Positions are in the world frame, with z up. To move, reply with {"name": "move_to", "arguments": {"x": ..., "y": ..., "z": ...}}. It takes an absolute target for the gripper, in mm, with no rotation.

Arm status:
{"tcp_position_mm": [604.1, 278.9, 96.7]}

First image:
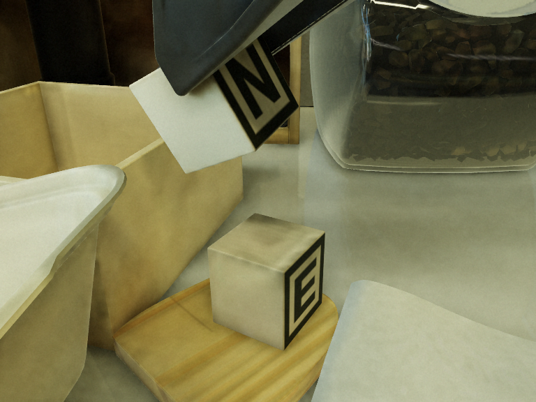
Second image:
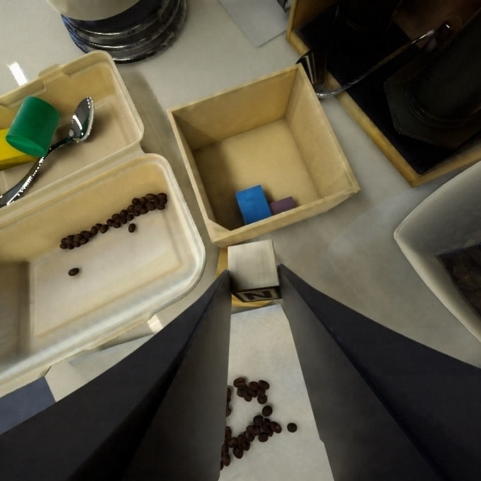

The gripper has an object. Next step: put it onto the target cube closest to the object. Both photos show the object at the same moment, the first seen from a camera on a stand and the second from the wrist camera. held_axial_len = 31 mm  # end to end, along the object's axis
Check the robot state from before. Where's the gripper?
[604.1, 278.9, 96.7]
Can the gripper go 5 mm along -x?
{"name": "move_to", "arguments": {"x": 599.1, "y": 278.9, "z": 96.7}}
